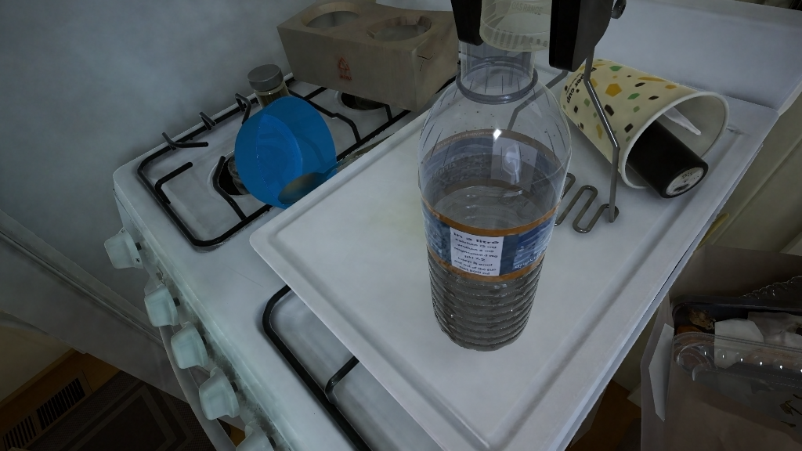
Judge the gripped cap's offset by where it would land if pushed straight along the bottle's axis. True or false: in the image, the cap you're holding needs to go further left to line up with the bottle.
True

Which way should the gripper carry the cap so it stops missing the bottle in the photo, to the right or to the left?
It should carry it to the left.

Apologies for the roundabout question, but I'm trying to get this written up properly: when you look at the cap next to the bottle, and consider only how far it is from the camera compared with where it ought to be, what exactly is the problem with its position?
It's too close to the camera
